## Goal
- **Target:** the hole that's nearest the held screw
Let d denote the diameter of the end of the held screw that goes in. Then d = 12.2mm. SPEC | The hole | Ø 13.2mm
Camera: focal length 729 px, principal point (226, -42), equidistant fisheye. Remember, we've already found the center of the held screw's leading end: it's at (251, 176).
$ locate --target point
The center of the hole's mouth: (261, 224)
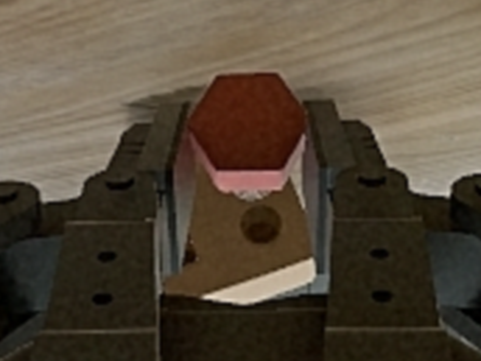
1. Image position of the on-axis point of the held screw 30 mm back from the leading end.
(248, 128)
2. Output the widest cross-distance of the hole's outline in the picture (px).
42 px
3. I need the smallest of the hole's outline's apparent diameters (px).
39 px
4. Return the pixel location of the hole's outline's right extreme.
(282, 224)
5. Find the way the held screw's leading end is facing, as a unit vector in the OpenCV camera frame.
[0.05, 0.60, 0.80]
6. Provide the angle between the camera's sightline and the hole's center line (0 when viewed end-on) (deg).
16°
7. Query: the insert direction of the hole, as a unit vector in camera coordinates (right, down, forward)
[0.04, 0.59, 0.80]
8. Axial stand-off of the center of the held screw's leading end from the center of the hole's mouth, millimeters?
Can't tell exactly at this size: probably 44 to 69 mm. A closer look would settle it.
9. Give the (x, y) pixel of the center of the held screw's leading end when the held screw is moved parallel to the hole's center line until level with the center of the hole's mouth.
(252, 236)
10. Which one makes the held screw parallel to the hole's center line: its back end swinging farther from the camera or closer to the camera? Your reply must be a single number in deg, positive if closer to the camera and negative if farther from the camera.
0
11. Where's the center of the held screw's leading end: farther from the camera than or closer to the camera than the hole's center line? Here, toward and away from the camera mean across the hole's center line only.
Closer
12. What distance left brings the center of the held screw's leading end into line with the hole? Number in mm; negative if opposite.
-3
